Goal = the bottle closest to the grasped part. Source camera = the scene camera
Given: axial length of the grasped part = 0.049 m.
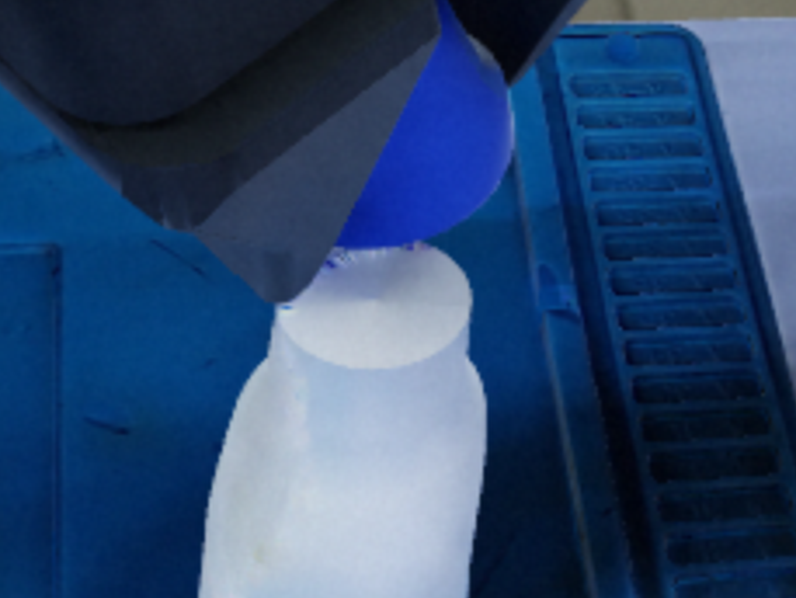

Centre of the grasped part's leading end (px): (386, 154)
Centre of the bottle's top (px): (375, 300)
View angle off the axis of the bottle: 43°
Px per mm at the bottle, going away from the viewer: 7.9
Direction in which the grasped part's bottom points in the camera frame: [0.00, 0.66, 0.75]
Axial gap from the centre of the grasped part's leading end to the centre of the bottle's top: 18.5 mm
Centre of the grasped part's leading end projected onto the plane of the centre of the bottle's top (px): (381, 301)
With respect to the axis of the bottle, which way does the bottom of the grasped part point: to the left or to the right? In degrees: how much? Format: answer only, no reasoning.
Right, 10°
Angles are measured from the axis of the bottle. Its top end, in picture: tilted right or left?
left
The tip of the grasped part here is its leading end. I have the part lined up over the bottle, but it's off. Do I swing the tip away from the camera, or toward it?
Toward the camera.
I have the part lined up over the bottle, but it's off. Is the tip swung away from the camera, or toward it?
Away from the camera.
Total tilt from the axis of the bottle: 11°
